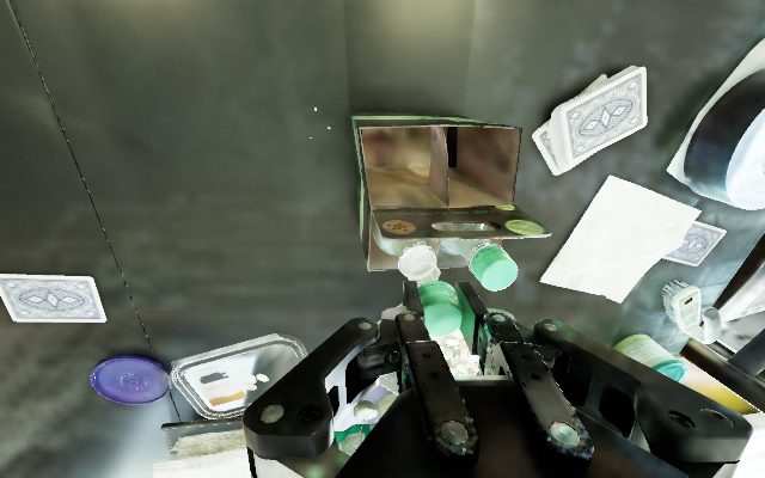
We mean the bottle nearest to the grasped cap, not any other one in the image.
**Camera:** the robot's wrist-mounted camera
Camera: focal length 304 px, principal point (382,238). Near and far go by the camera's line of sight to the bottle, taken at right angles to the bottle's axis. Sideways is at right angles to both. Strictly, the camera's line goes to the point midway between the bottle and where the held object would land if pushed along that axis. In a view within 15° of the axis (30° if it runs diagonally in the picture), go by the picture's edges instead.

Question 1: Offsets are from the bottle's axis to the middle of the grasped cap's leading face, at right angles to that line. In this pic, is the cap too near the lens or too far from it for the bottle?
Too far
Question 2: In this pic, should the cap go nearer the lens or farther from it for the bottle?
Nearer
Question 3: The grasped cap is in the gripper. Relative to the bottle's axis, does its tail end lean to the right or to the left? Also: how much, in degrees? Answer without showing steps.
Left, 9 degrees
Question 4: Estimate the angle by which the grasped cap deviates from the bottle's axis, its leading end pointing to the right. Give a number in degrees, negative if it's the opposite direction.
9
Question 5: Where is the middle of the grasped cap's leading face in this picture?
(434,298)
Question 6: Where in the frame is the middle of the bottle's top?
(424,275)
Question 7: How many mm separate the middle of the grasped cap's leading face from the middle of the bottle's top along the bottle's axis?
19.9 mm
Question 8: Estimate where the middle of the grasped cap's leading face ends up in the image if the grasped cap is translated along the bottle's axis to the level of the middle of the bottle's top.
(425,278)
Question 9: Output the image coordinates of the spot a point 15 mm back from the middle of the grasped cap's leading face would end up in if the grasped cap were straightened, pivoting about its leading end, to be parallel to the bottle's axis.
(443,315)
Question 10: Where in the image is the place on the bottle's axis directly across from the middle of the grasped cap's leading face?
(434,295)
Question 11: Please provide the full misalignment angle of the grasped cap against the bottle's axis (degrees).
10 degrees
